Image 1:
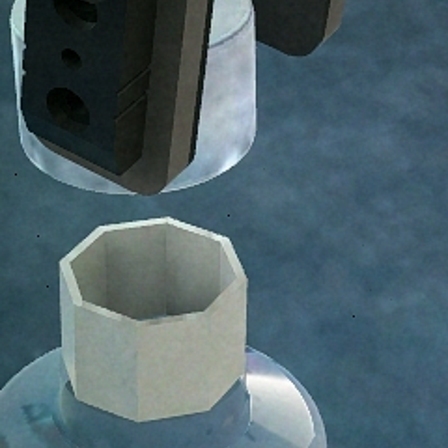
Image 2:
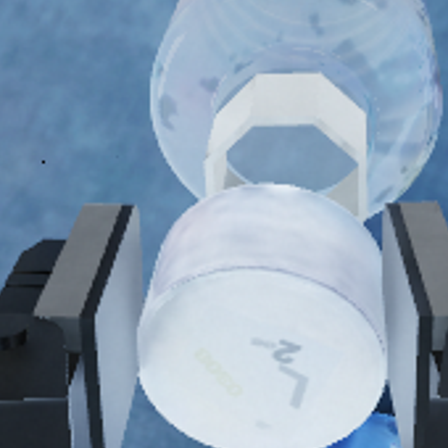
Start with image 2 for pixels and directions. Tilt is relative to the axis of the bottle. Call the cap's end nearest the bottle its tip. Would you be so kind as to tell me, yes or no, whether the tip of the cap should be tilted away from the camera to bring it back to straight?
Yes
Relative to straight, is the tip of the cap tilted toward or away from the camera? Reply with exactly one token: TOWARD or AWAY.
TOWARD
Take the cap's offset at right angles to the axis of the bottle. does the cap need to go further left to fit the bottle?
no
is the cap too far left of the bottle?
yes
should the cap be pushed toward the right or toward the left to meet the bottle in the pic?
toward the right
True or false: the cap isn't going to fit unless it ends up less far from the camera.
True
